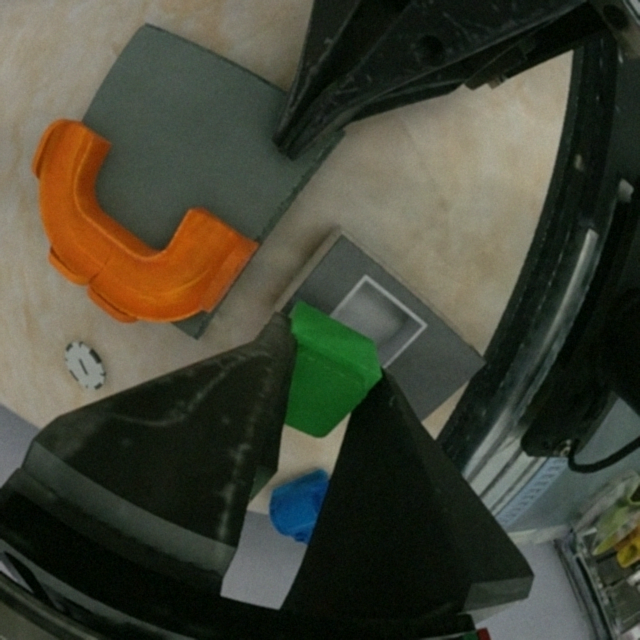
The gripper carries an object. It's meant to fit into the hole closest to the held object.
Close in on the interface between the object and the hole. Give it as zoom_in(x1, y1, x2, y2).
zoom_in(180, 220, 490, 530)
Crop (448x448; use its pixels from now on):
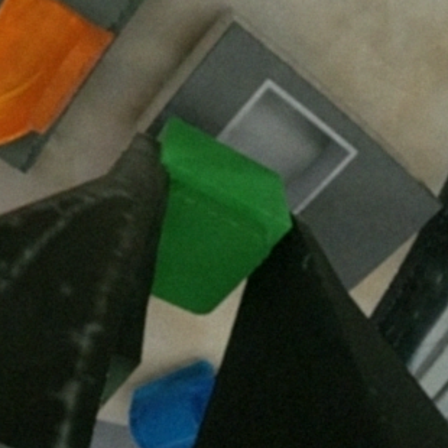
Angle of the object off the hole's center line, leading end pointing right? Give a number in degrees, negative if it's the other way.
1
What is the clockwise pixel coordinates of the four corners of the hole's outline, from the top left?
(269, 85), (350, 153), (273, 231), (191, 174)
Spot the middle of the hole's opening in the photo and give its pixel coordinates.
(272, 164)
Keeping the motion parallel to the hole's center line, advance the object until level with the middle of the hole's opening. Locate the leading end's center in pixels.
(195, 163)
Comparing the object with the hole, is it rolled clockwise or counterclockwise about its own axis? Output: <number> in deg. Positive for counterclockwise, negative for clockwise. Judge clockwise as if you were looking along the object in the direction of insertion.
6
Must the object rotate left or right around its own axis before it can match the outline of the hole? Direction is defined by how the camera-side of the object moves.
Right
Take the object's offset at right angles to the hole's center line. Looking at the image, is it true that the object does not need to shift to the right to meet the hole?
No
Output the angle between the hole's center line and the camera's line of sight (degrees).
27
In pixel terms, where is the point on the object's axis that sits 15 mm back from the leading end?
(188, 232)
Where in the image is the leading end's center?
(192, 193)
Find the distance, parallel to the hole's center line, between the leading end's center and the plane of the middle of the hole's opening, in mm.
16 mm
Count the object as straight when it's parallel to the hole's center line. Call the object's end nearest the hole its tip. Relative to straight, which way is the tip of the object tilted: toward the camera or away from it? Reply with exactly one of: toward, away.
toward
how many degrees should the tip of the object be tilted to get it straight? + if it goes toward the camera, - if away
-4°
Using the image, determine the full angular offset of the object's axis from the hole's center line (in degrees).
5
